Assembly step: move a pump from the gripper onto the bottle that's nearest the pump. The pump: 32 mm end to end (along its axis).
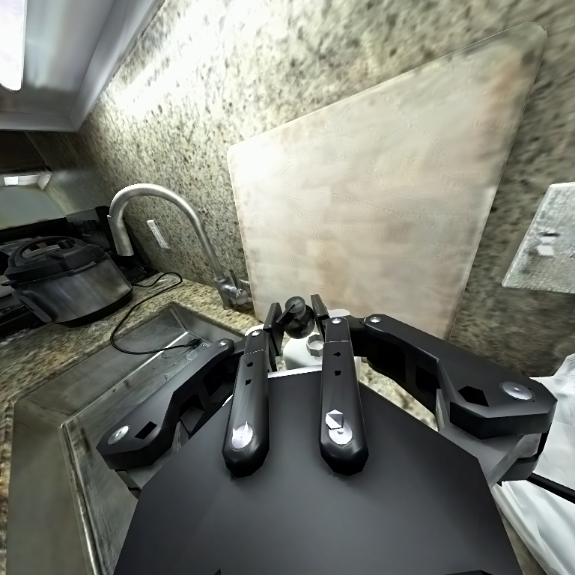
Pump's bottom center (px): x=299, y=325
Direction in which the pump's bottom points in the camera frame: [0.16, 0.63, 0.76]
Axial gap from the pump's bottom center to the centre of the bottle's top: 24.9 mm
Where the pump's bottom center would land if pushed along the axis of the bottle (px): x=303, y=345
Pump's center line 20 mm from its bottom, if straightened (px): x=296, y=305
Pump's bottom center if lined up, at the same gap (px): x=313, y=320
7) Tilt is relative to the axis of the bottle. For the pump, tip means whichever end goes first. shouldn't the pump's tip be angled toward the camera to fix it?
yes
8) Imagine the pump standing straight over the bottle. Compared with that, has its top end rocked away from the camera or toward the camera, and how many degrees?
Toward the camera, 18 degrees.
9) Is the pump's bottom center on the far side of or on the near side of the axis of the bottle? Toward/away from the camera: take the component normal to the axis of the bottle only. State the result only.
Near side
